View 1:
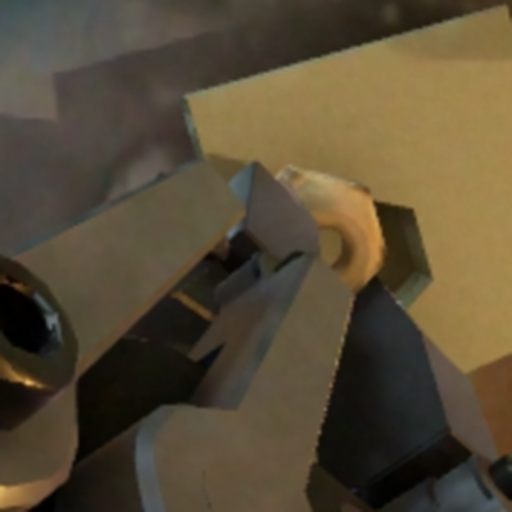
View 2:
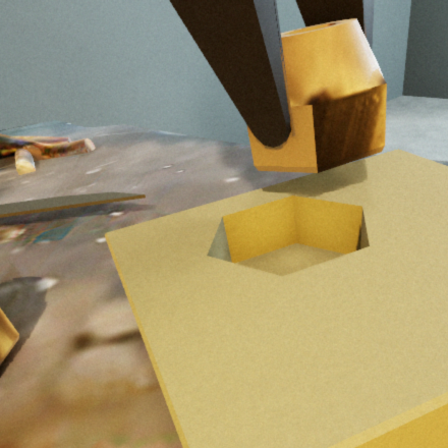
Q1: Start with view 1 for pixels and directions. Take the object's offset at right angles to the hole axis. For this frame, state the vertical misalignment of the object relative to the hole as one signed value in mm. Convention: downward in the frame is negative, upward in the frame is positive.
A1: +9 mm
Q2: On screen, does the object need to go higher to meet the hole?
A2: No
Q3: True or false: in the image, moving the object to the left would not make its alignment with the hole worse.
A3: False
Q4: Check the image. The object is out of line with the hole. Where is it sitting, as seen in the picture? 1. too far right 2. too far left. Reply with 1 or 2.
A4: 2
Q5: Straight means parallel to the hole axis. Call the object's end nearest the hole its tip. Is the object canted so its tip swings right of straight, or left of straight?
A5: Right
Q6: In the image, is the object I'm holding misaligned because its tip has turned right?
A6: Yes
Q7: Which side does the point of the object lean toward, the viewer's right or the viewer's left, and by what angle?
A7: The viewer's right, 2°
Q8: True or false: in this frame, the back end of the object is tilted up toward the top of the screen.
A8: False
